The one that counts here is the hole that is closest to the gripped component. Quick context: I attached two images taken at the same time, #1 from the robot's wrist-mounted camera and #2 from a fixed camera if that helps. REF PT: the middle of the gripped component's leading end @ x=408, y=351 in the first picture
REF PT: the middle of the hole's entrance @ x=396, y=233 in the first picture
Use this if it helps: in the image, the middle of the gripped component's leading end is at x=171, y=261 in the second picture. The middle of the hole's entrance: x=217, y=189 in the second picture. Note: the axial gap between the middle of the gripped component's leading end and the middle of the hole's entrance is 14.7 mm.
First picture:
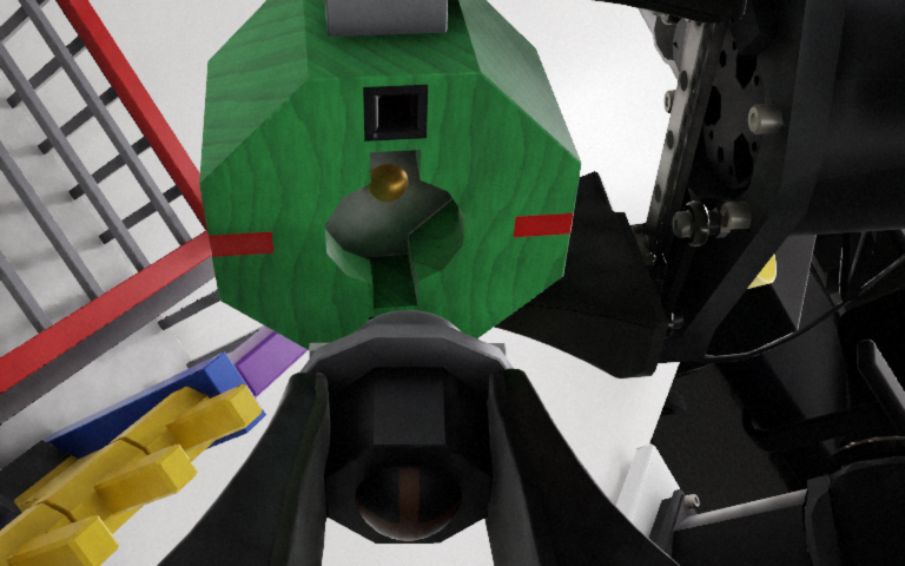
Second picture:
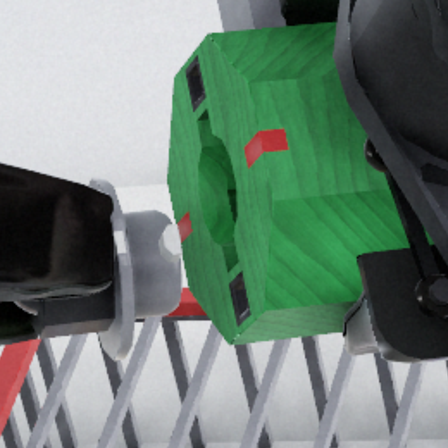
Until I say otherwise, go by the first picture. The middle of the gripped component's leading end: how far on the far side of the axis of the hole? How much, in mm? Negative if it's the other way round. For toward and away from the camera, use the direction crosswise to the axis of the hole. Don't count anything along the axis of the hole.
+16
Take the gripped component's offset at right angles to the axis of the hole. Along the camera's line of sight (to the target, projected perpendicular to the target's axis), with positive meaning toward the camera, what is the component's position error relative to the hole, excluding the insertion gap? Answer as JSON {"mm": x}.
{"mm": -16}
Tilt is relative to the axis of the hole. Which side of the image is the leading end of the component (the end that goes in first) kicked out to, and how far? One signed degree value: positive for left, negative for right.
-6°
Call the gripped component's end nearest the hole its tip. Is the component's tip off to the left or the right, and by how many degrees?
The right, 6°
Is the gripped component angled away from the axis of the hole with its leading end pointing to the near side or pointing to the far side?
far side
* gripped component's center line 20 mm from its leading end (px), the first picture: x=408, y=438
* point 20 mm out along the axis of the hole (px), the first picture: x=408, y=311
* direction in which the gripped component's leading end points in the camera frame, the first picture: [-0.04, -0.67, 0.74]
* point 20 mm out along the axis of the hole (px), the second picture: x=134, y=198
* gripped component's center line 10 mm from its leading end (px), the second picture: x=127, y=266
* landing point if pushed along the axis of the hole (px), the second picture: x=232, y=254
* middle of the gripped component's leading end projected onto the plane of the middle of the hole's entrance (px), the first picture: x=399, y=295
